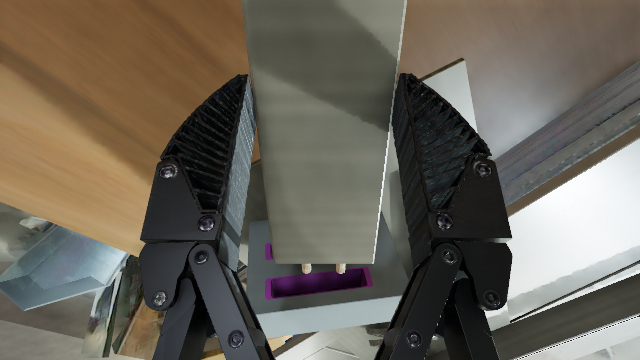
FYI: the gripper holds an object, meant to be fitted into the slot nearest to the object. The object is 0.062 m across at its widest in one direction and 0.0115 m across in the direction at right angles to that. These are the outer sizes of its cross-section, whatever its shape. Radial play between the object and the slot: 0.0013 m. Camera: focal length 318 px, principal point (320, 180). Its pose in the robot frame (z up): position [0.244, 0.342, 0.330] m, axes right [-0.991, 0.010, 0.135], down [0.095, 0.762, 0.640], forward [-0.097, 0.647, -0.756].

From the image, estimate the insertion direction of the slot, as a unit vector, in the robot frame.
[0.00, 1.00, 0.00]
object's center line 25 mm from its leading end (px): (323, 242)
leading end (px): (323, 270)
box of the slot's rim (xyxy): [270, 268, 368, 298]
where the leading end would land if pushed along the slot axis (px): (323, 282)
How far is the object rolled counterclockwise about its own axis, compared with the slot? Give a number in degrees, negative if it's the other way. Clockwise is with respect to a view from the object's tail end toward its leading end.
-8
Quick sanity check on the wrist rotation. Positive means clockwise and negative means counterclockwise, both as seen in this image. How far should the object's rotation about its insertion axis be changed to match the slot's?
-8°
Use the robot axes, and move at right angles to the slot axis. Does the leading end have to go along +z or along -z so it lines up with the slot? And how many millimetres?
0.2 mm -z
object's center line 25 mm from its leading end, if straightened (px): (323, 246)
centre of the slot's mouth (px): (318, 282)
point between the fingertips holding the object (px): (323, 88)
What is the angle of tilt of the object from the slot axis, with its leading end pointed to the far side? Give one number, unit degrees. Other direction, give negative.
-7
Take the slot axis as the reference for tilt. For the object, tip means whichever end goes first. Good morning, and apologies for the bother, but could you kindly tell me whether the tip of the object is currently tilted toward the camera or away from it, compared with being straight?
Toward
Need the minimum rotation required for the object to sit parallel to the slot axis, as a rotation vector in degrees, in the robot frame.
[-7, 0, 1]
